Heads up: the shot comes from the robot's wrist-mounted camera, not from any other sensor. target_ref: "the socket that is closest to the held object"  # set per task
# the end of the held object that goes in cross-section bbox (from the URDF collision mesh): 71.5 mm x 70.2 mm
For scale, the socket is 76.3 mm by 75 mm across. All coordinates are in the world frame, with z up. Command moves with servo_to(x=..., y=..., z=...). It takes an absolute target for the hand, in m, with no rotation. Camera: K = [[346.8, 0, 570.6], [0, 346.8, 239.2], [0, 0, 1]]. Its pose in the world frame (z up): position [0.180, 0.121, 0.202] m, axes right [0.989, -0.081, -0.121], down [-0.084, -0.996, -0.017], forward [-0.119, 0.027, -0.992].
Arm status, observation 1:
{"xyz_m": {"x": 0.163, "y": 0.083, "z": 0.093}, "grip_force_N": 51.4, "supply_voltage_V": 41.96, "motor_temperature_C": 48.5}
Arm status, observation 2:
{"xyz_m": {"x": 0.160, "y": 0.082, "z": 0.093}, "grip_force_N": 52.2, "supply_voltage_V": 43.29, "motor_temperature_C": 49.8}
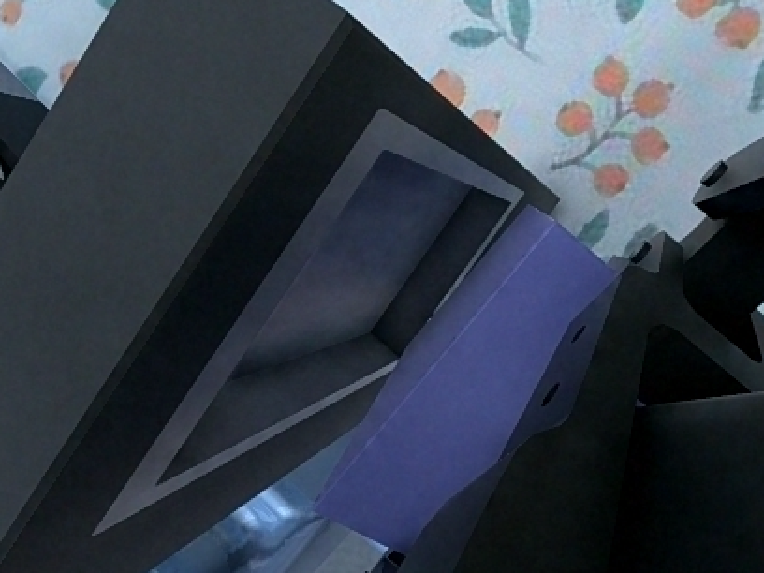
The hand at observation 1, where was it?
{"x": 0.163, "y": 0.083, "z": 0.093}

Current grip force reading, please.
52.2 N

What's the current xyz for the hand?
{"x": 0.160, "y": 0.082, "z": 0.093}

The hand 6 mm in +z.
servo_to(x=0.160, y=0.082, z=0.099)
